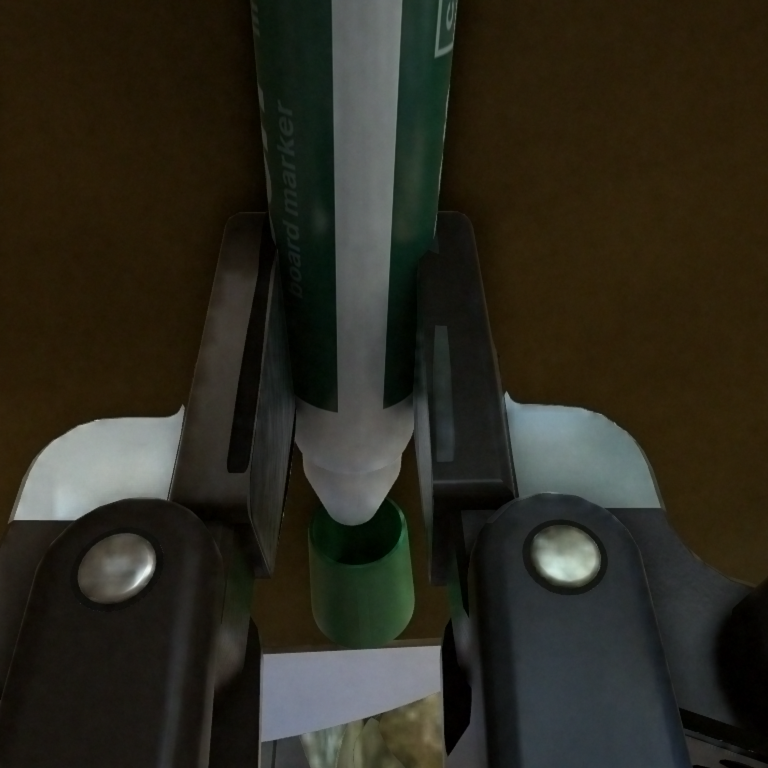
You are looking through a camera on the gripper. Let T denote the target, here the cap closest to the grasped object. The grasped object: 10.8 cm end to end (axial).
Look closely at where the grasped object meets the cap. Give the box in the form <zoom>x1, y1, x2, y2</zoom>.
<zoom>140, 250, 500, 610</zoom>
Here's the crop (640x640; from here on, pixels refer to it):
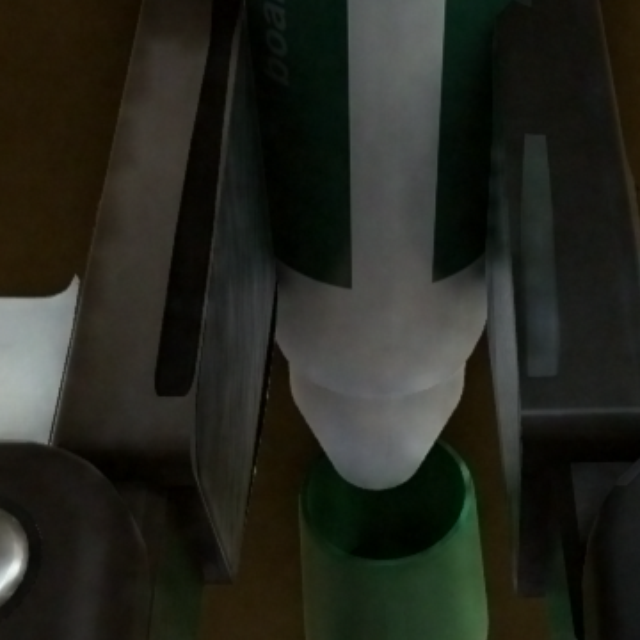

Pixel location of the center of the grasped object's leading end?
[376, 452]

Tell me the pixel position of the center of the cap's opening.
[386, 491]

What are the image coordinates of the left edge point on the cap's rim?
[306, 498]

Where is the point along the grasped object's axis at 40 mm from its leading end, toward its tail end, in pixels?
[379, 69]

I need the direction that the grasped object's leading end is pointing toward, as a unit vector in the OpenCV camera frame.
[-0.04, 0.76, 0.65]

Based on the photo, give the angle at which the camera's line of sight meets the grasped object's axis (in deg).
38.4°

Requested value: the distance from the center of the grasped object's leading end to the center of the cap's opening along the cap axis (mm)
5.4 mm

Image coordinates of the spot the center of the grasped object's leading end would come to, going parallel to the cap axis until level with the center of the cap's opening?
[380, 490]

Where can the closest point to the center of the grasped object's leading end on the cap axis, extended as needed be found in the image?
[383, 454]

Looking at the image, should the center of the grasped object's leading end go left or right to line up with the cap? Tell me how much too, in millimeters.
right, 0.6 mm

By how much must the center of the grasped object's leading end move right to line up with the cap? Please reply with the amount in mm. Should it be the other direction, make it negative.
0.6

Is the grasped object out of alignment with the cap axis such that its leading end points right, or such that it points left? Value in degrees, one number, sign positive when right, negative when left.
-3.3

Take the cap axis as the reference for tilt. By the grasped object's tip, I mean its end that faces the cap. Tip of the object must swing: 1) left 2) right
2

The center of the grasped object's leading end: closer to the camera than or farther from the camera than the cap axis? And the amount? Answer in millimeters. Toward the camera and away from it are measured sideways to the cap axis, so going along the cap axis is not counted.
farther, 0.2 mm
